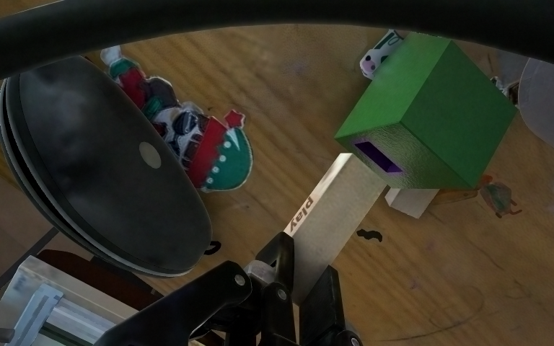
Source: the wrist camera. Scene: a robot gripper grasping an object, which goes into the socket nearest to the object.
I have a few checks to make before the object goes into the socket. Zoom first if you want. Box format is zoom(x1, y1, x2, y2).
zoom(210, 60, 460, 310)
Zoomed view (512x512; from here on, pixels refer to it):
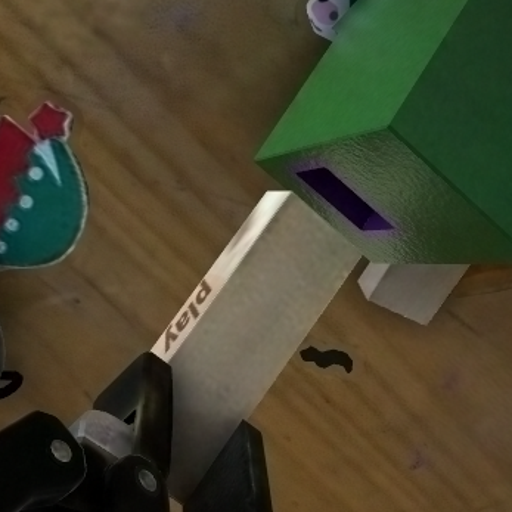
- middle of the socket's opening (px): [344, 200]
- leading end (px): [314, 221]
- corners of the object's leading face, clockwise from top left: [266, 190], [292, 189], [364, 253], [335, 250]
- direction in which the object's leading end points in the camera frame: [0.60, -0.79, 0.13]

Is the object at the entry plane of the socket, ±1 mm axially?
no
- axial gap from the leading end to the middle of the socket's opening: 14.7 mm
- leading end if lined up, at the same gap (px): [316, 244]
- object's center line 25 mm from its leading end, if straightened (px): [262, 303]
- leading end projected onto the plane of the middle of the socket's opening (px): [344, 175]

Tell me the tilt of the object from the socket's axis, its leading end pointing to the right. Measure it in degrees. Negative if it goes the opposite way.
+3

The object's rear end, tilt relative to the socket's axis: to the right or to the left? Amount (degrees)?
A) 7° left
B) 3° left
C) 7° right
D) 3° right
B

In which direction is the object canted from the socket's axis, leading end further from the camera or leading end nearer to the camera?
nearer

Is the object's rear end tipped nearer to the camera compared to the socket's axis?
no

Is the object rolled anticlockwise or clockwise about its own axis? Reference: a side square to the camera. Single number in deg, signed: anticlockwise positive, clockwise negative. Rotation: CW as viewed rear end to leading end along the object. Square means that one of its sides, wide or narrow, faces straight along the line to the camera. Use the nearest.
-25

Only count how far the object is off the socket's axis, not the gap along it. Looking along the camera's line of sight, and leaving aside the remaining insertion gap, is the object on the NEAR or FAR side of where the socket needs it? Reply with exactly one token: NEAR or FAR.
NEAR

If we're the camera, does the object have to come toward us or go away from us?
away from us
